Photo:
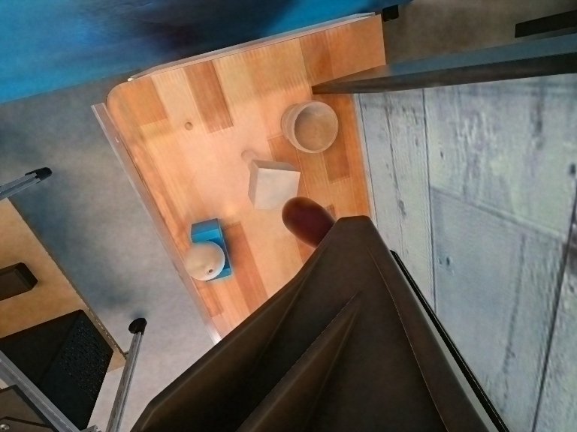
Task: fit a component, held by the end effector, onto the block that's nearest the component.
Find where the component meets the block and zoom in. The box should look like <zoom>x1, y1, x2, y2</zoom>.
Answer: <zoom>230, 120, 370, 260</zoom>
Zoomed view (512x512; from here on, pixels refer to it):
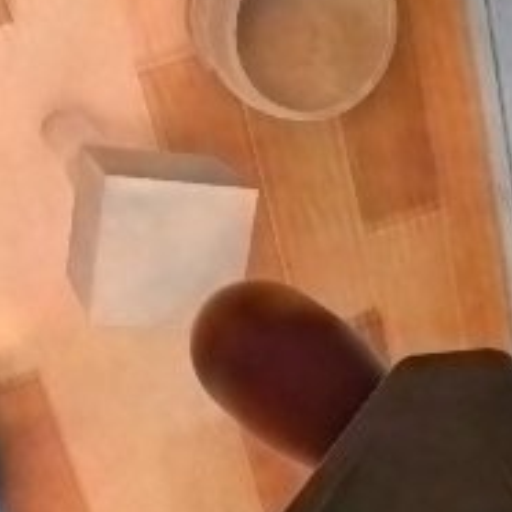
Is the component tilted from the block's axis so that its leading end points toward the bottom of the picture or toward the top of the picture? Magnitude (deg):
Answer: 3 degrees down
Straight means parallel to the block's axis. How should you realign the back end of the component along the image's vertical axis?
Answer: Tilt it down
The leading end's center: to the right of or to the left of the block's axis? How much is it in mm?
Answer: 2 mm left
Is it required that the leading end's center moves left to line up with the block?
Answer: no
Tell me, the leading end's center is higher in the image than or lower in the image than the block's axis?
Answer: higher
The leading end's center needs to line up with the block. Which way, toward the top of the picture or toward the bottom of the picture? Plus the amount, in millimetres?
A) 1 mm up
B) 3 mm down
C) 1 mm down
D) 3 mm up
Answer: B
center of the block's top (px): (174, 256)
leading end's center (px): (241, 333)
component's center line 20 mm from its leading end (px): (298, 379)
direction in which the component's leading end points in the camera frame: [-0.33, -0.30, 0.90]
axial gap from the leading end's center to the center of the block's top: 48 mm
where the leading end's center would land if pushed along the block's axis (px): (165, 240)
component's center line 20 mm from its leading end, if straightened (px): (288, 389)
